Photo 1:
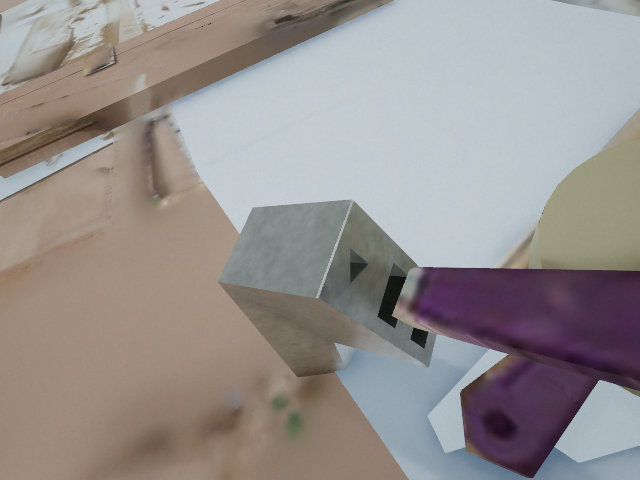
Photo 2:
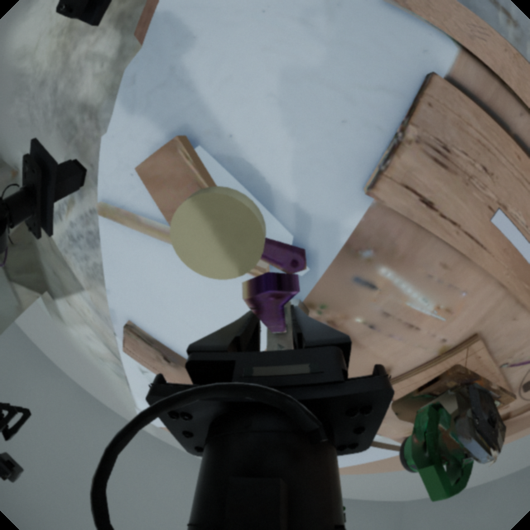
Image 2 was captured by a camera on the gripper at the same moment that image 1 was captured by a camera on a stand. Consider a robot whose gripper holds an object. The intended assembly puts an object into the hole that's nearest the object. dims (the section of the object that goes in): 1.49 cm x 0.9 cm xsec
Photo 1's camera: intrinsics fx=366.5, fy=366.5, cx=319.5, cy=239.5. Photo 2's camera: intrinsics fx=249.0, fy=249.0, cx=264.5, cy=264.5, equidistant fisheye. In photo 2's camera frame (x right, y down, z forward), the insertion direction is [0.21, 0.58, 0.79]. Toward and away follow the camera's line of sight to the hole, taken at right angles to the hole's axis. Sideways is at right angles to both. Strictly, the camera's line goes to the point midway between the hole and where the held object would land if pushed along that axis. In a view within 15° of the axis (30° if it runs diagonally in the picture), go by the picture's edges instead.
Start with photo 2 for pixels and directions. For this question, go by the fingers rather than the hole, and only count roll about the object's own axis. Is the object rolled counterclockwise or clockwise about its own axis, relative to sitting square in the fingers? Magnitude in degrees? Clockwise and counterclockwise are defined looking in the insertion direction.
0.5° counterclockwise
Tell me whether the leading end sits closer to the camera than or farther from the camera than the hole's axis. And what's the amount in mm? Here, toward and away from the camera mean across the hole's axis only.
1.5 mm closer
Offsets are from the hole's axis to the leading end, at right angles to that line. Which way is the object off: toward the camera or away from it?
Toward the camera, 1.5 mm.
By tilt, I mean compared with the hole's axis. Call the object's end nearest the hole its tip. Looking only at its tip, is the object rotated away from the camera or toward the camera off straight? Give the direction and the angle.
Away from the camera, 12.9°
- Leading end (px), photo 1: (410, 297)
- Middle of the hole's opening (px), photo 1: (394, 295)
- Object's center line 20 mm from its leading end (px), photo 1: (480, 307)
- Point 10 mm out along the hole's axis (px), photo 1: (427, 300)
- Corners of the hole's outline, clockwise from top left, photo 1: (393, 262), (409, 277), (395, 328), (377, 316)
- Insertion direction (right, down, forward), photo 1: [-0.73, -0.01, 0.69]
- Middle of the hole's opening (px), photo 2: (279, 329)
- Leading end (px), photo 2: (279, 328)
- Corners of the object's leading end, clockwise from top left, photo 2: (271, 324), (285, 323), (286, 332), (272, 333)
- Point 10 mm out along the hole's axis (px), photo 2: (278, 325)
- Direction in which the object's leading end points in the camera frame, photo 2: [0.13, 0.41, 0.90]
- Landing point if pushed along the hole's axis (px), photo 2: (280, 330)
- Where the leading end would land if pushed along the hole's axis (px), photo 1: (391, 294)
